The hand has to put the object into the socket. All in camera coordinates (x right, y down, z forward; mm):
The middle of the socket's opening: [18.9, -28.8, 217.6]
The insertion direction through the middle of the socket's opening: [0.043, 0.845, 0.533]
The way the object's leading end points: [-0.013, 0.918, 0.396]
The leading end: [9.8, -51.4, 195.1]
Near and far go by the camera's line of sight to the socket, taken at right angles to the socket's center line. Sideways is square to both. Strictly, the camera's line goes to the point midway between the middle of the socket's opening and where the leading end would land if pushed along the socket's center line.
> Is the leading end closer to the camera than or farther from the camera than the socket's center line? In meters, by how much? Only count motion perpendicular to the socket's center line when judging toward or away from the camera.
0.0074 m closer

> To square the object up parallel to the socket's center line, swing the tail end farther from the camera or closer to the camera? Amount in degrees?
9° closer

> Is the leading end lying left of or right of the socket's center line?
Left

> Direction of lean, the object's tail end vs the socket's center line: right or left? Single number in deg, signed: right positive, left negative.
3
